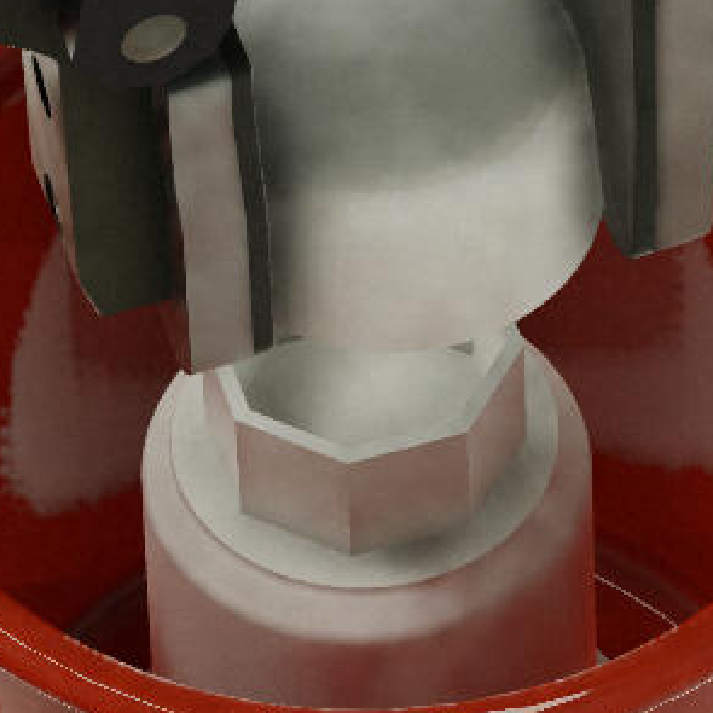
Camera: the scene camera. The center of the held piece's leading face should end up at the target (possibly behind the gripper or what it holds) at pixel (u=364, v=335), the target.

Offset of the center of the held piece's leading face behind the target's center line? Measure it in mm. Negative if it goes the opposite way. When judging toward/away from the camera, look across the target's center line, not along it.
-10.1
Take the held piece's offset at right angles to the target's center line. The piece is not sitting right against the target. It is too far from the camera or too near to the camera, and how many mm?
Too near to the camera, by 10.1 mm.
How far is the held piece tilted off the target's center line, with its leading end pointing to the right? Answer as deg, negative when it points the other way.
0.7
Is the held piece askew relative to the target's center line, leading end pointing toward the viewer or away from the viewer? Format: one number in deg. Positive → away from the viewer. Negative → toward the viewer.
0.9
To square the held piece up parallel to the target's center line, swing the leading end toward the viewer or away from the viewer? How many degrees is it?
toward, 0.9°
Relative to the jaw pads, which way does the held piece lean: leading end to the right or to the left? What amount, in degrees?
right, 0.1°
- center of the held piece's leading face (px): (396, 189)
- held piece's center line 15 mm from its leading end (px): (389, 63)
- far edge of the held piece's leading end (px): (390, 32)
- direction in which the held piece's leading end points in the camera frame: [0.06, 0.62, 0.79]
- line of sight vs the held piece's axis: 39.6°
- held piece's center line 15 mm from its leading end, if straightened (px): (392, 61)
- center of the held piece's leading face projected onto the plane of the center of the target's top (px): (405, 431)
